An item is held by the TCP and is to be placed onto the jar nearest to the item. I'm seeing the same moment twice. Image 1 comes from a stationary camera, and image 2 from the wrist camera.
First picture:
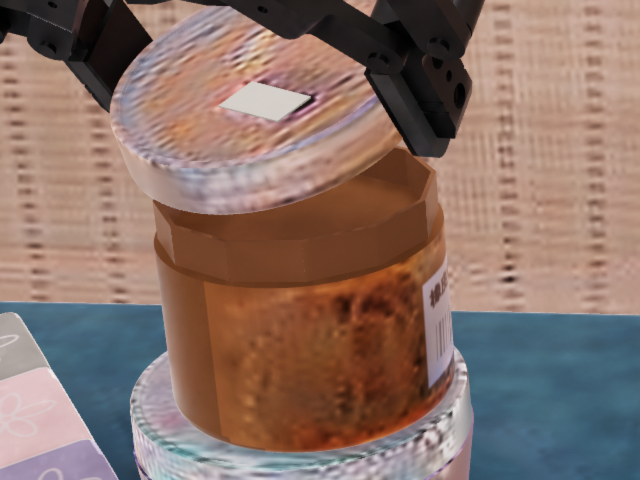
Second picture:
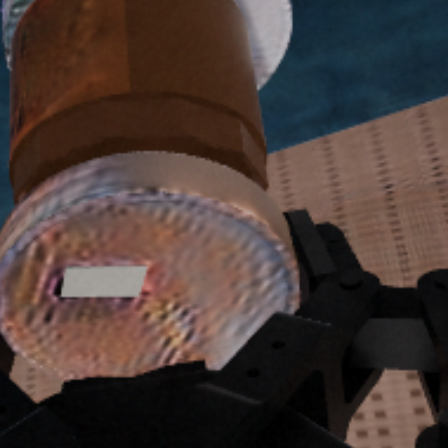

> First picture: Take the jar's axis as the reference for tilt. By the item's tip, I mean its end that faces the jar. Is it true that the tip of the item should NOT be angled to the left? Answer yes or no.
no
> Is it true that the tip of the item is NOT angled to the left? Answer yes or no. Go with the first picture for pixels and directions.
yes
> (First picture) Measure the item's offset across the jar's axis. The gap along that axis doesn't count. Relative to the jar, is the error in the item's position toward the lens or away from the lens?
Toward the lens
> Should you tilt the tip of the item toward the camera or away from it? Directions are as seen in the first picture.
toward
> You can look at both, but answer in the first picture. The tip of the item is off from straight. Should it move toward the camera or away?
toward
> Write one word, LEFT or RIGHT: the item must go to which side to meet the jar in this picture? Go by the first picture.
RIGHT
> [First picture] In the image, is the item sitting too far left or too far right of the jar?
Left
